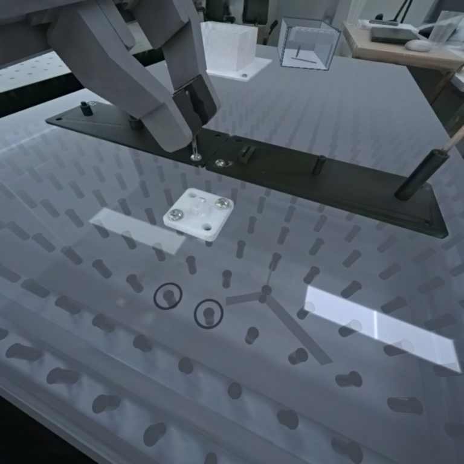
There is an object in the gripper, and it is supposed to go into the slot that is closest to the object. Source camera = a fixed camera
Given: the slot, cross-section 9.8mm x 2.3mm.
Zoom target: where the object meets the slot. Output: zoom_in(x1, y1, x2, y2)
zoom_in(140, 110, 250, 220)
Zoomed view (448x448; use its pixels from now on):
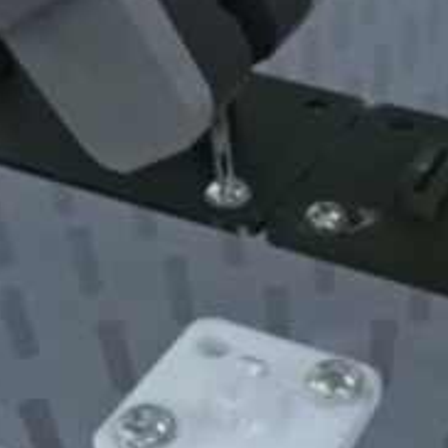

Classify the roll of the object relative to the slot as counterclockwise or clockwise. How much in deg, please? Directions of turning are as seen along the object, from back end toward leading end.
19.9° counterclockwise

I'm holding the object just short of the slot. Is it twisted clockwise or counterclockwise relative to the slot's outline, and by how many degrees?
Counterclockwise, 19.9 degrees.

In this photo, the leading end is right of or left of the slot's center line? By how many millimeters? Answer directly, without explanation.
1 mm right

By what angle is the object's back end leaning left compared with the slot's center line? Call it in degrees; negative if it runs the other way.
2.2

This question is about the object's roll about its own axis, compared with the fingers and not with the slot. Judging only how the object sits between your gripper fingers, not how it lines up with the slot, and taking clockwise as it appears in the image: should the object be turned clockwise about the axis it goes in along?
Yes

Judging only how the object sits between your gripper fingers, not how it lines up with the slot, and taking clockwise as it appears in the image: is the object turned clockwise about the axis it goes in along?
No
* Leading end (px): (228, 198)
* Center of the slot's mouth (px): (242, 380)
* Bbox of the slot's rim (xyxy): [222, 361, 260, 400]
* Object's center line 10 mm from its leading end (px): (219, 133)
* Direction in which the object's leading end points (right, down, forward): [-0.03, 0.56, 0.83]
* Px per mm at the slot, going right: 5.8

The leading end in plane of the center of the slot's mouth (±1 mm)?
No
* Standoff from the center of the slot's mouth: 35 mm
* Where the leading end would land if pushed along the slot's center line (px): (245, 379)
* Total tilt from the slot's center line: 5.3°
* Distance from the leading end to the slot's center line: 1 mm
